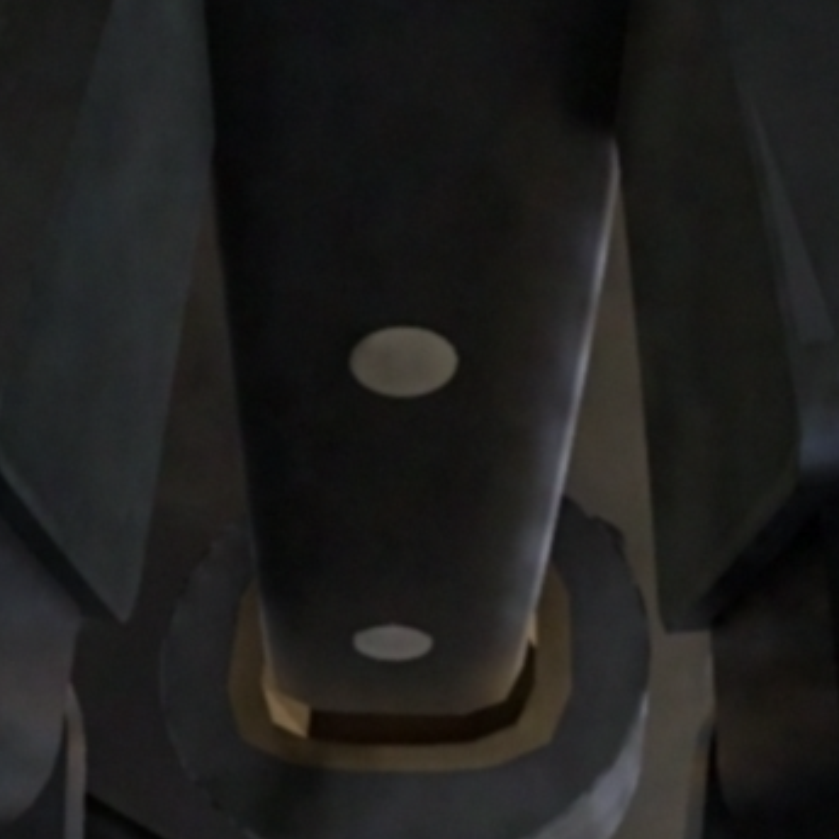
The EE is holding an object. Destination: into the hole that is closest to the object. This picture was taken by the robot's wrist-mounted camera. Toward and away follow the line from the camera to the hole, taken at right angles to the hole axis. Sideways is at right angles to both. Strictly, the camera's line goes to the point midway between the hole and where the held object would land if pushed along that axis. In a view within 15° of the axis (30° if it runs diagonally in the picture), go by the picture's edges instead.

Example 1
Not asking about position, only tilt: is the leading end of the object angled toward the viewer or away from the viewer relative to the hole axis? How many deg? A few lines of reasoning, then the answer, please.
Leading end at [395, 634]
50 mm back along its center line: [401, 333]
If it were straight, that would be at [293, 398]
The difference has a component of 28.6 px away from the viewer
At about 10.65 px/mm, that's 28.6 / 10.65 = 2.7 mm
Its rear end leans asin(2.7 / 50) = 3° that way, so its leading end points toward the viewer
=> Toward, 3°
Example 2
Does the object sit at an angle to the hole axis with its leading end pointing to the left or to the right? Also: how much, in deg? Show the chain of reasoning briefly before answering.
Leading end at [395, 634]
50 mm back along its center line: [401, 333]
If it were straight, that would be at [293, 398]
The difference has a component of 126.2 px to the right
At about 13.45 px/mm, that's 126.2 / 13.45 = 9.4 mm
Its rear end leans asin(9.4 / 50) = 11° that way, so its leading end points to the left
=> Left, 11°
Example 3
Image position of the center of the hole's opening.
[398, 649]
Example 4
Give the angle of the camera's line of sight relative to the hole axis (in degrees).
22°
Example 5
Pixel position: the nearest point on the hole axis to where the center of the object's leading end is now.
[392, 636]
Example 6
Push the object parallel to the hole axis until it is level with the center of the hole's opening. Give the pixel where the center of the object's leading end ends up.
[401, 646]
